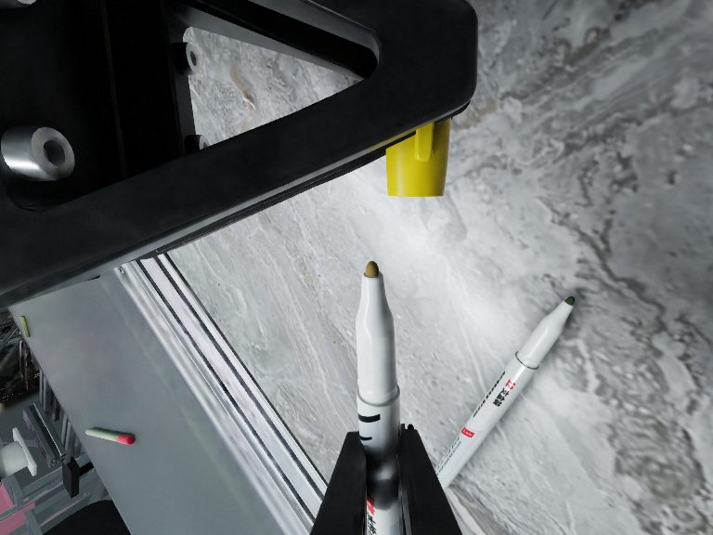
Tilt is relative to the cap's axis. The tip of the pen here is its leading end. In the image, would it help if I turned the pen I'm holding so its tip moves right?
Yes
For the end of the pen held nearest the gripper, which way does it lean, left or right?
right
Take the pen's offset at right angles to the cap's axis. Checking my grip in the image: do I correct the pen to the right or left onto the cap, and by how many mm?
Right, 8.0 mm
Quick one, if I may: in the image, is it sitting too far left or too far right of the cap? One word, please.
left
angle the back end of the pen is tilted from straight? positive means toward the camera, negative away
-12.3°
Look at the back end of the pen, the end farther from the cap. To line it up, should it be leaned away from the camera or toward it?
Toward it
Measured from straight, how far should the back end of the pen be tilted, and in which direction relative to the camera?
12.3°, toward the camera
